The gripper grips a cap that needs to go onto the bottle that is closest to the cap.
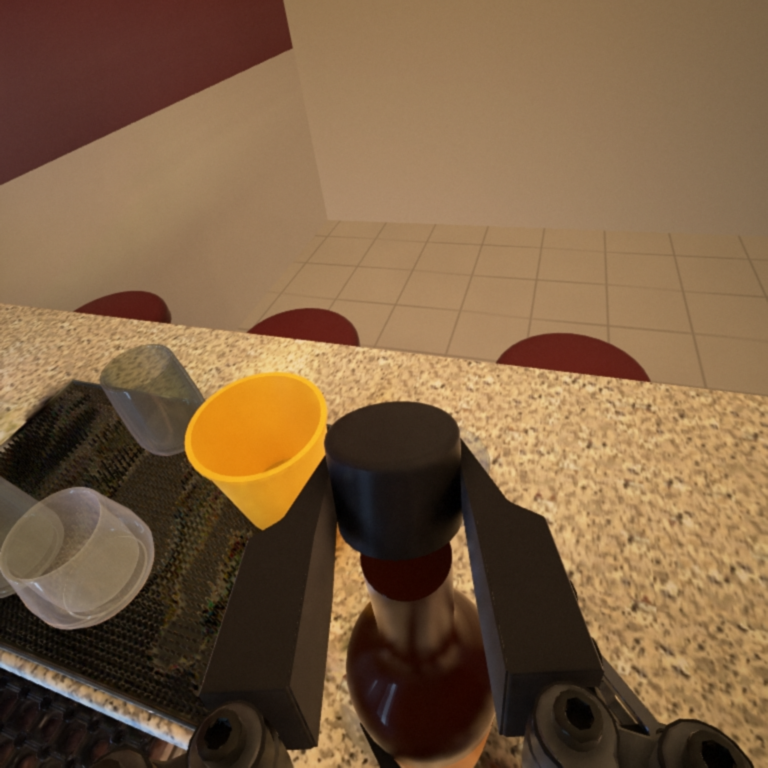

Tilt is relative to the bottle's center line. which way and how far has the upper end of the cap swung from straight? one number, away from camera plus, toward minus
+21°

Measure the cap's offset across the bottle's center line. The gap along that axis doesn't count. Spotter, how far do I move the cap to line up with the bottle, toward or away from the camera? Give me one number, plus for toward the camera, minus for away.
-4 mm

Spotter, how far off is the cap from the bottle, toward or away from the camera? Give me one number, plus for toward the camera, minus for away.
+4 mm

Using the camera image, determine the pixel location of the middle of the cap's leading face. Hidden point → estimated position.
(399, 513)

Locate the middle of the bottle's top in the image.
(405, 552)

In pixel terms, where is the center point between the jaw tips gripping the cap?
(394, 443)

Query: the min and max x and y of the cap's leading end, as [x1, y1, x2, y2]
[338, 477, 462, 560]

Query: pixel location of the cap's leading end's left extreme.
(337, 521)

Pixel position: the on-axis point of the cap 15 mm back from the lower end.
(394, 462)

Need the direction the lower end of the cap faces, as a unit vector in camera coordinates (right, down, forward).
[0.10, 0.92, 0.39]

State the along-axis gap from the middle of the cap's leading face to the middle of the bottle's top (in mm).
30

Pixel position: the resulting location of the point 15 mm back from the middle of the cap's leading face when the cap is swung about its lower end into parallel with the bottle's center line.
(394, 479)

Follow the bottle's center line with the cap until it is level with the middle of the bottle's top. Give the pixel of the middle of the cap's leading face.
(407, 565)

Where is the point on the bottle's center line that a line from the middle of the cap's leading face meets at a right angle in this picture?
(397, 498)
